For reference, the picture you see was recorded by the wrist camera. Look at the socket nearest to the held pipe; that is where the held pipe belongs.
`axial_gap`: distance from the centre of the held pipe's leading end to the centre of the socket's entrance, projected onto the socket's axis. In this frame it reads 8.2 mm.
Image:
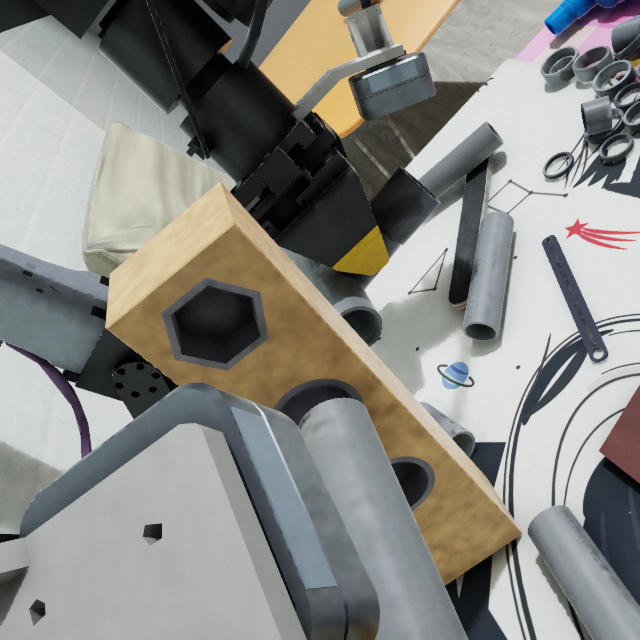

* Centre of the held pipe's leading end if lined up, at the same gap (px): (322, 432)
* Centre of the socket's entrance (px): (317, 418)
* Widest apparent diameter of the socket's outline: 82 px
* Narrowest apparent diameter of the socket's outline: 61 px
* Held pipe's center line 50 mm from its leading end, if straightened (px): (376, 532)
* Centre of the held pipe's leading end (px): (332, 423)
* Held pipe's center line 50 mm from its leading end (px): (379, 546)
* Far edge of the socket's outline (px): (328, 445)
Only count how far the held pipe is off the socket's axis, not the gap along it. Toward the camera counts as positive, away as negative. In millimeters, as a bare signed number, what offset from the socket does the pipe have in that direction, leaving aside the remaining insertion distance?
2.6
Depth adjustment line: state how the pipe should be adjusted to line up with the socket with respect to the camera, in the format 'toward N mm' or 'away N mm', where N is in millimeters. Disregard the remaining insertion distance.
away 2.6 mm
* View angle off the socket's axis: 42.3 degrees
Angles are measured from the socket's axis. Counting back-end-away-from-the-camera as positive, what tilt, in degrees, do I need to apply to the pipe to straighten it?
-8.8 degrees
